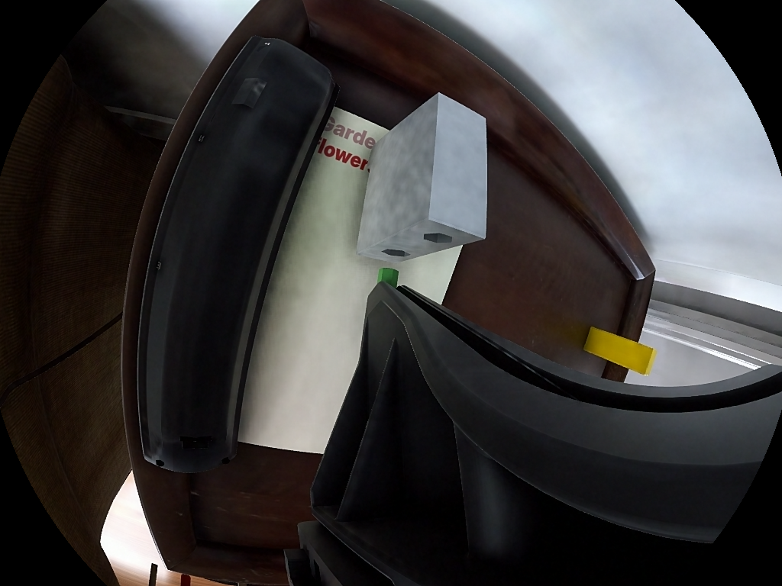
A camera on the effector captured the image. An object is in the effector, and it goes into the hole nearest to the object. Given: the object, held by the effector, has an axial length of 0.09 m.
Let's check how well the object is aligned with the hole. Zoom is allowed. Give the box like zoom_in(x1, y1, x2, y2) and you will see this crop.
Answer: zoom_in(350, 220, 450, 320)
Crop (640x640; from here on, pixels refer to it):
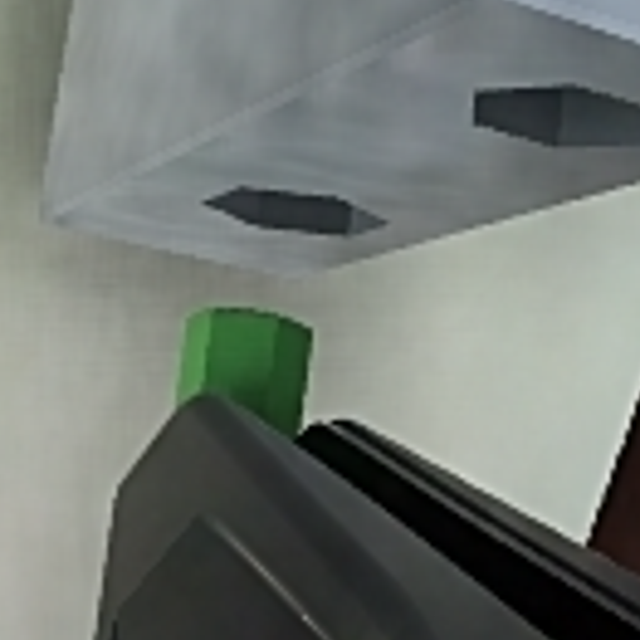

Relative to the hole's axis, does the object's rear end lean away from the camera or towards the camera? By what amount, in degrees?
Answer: Towards, 1°

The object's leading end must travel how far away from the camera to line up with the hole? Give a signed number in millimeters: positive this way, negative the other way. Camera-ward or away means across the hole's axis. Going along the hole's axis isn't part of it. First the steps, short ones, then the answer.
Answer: Leading end at [250, 319], hole at [296, 213]
Gap along the axis ≈ 6.1 mm
Pushed straight in, it lands at [263, 222]
Its miss has a component of 13.5 px away from the camera
Scale that way ≈ 3.79 px/mm
Offset = 13.5 / 3.79 = 3.6 mm
Answer: -3.6
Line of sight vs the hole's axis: 76°
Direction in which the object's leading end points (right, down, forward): [0.13, -0.98, 0.12]
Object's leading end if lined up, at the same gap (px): [283, 313]
